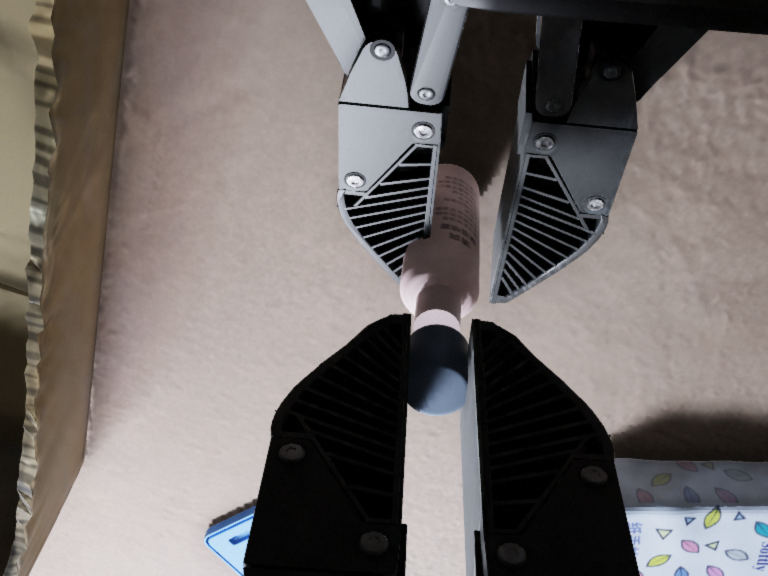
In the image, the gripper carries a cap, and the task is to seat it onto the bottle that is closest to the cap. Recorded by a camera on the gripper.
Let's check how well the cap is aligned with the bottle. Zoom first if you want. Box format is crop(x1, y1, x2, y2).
crop(350, 240, 520, 410)
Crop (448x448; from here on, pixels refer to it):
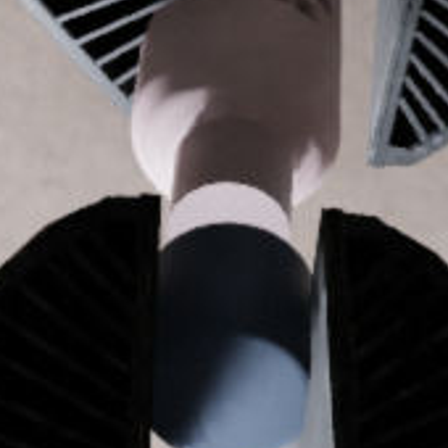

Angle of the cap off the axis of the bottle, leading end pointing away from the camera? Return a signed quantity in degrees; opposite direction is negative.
1

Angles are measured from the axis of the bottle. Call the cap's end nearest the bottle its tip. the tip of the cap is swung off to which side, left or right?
left

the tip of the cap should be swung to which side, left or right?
right

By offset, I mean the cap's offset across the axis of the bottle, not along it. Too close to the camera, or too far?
Too close.

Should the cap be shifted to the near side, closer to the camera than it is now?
No
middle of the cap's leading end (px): [228, 288]
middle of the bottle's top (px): [228, 233]
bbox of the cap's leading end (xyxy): [142, 218, 314, 357]
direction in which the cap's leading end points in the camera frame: [0.05, -0.54, 0.84]
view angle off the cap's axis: 36 deg
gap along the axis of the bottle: 13.5 mm
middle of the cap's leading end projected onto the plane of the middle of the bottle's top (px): [233, 199]
